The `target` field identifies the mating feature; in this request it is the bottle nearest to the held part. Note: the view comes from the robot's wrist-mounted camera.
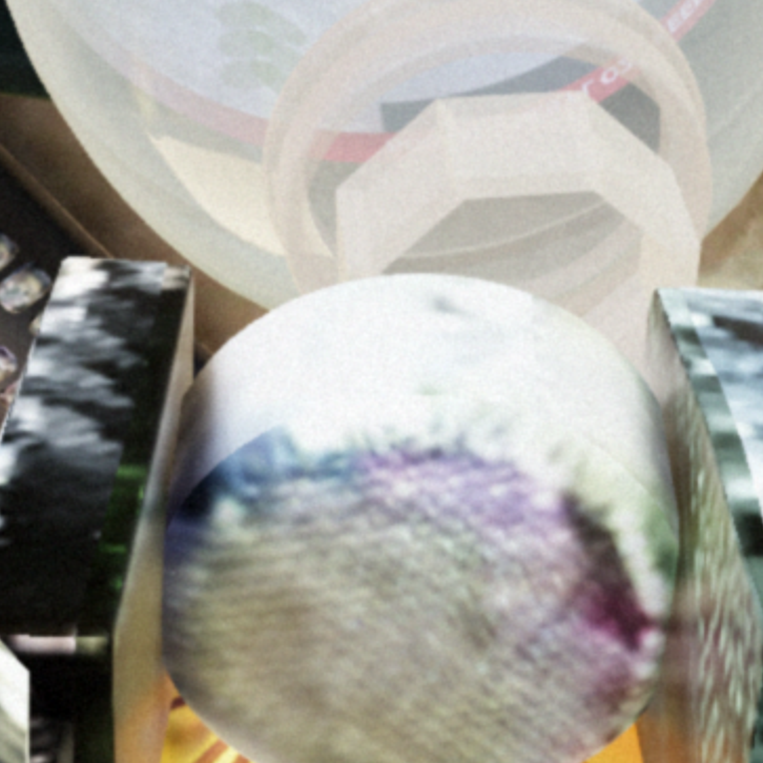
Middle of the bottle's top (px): (524, 316)
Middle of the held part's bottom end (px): (421, 493)
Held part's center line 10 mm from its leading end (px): (420, 618)
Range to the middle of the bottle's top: 11.3 cm
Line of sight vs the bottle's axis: 42°
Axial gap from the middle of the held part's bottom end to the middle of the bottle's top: 14 mm
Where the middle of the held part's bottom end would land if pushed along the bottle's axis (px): (391, 323)
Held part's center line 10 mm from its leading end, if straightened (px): (446, 639)
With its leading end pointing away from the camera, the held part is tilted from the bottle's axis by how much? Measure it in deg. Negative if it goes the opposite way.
+10
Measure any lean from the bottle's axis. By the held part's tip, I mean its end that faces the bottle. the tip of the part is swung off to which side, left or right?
right
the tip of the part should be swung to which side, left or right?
left
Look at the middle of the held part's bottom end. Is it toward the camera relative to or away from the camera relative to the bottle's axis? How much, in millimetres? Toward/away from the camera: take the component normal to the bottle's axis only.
Toward, 2 mm
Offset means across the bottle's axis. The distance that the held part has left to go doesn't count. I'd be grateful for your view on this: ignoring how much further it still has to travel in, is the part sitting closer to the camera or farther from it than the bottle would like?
closer
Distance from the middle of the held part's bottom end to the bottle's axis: 8 mm
